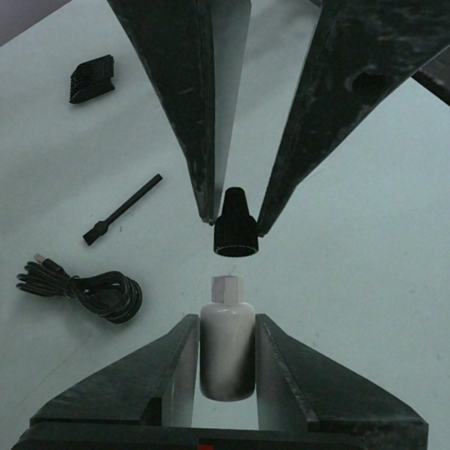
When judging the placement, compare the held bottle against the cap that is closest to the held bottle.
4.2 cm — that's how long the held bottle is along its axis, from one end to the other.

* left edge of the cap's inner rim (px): (216, 252)

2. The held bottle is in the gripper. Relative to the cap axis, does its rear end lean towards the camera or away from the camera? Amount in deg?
away, 15 deg

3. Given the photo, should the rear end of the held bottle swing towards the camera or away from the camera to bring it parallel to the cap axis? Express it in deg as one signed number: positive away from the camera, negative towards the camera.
-15

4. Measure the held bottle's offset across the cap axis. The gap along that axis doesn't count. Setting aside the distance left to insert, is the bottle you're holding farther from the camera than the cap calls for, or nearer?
Farther
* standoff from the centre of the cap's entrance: 6.5 mm
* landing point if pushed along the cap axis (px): (227, 259)
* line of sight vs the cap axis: 74 deg
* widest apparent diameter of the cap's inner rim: 38 px
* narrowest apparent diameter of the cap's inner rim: 11 px
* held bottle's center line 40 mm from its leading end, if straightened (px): (228, 395)
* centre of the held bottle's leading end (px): (227, 276)

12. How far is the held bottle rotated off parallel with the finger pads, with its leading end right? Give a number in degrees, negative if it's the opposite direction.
-1
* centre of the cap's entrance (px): (236, 252)
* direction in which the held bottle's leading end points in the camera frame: [0.00, -1.00, 0.09]
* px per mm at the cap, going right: 2.8
